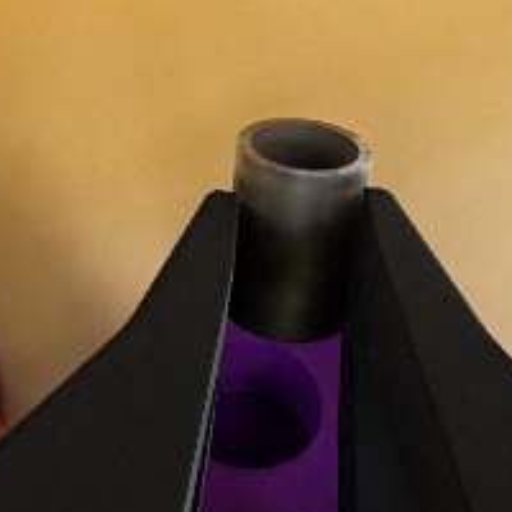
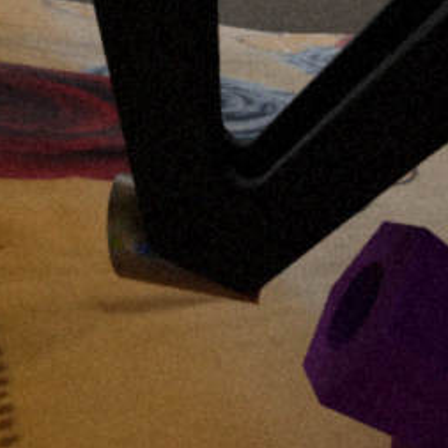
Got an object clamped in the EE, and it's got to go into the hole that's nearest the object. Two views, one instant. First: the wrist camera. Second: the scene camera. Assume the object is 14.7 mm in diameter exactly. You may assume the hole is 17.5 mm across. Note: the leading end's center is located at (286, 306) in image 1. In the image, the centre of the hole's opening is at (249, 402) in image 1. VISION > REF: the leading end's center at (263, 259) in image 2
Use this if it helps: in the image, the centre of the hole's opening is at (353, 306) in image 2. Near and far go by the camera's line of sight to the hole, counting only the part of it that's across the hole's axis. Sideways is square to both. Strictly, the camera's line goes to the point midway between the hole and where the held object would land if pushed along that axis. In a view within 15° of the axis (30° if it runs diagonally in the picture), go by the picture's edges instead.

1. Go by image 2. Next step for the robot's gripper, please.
Tilt the object's tail end 19.1 deg up in the image and 7.2 deg closer to the camera, pivoting on its leading end. Move the object 1 mm up in the image and 3 mm closer to the camera. Then slide it straight in.
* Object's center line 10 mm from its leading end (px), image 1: (295, 227)
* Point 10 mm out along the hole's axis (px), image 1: (256, 351)
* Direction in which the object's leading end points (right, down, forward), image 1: [-0.08, 0.94, 0.32]
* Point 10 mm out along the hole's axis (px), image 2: (302, 275)
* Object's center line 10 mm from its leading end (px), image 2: (197, 244)
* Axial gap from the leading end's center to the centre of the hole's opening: 16 mm
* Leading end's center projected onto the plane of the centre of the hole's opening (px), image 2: (345, 308)
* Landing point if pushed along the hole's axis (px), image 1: (273, 388)
